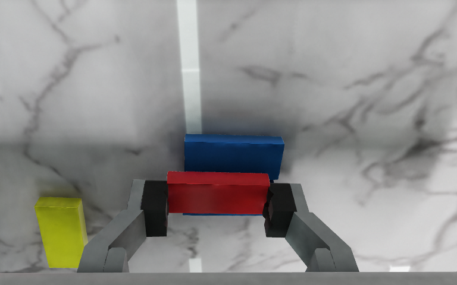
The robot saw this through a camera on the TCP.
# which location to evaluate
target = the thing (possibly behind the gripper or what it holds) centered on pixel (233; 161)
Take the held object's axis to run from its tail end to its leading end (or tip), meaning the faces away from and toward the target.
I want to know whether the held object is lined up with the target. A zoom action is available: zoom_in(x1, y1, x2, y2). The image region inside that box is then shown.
zoom_in(110, 75, 320, 285)
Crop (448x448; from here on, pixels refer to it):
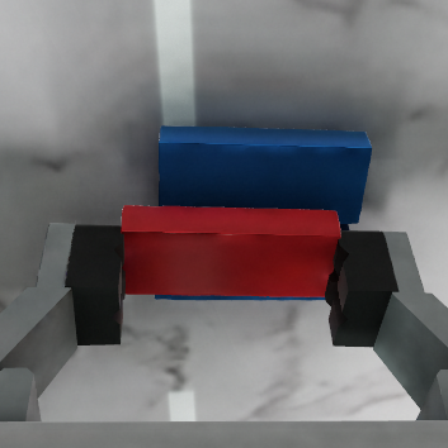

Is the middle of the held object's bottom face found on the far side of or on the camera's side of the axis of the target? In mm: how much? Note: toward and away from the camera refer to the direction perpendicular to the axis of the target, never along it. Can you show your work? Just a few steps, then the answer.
Leading end at (228,239), target at (263,185)
Gap along the axis ≈ 4.7 mm
Pushed straight on, it lands at (227,225)
Its miss has a component of 36.0 px away from the camera
Scale that way ≈ 3.81 px/mm
Offset = 36.0 / 3.81 = 9.4 mm
Answer: far side, 9.4 mm

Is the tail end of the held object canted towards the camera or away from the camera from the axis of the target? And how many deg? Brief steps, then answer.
If it were straight, the held object would be seen about 39° from end-on
It's seen about 48° from end-on
Its tail end leans 48 - 39 = 9° away from the camera, so its leading end points towards the camera
Answer: away, 9°

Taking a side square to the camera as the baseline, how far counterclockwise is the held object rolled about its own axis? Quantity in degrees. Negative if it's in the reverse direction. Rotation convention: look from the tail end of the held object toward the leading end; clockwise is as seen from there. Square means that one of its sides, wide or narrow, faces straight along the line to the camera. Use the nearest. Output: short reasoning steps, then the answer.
Across its leading end, its midline runs from (123,237) to (330,241)
Square to the camera, that would run from (124,244) to (331,235)
So it's rolled about 6° clockwise
Answer: -6

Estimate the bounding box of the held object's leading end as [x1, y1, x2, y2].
[122, 204, 337, 271]

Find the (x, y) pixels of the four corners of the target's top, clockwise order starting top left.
(157,141), (374,147), (359,225), (157,222)

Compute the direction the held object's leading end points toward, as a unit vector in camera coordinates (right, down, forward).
[-0.05, -0.65, 0.76]

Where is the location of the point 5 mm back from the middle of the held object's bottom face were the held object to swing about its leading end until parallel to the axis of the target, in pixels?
(229,255)

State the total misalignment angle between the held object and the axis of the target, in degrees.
9°
